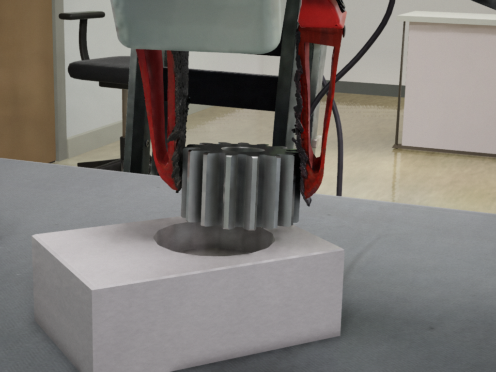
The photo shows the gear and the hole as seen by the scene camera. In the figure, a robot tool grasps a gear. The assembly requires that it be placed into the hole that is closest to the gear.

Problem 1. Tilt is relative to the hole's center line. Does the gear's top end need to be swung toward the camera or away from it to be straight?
The top end needs to be swung toward the camera.
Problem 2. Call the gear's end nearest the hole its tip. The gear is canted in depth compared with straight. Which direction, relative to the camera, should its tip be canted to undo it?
Away from the camera
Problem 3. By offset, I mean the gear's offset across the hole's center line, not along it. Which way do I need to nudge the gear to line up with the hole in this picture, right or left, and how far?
Left, 9.1 mm
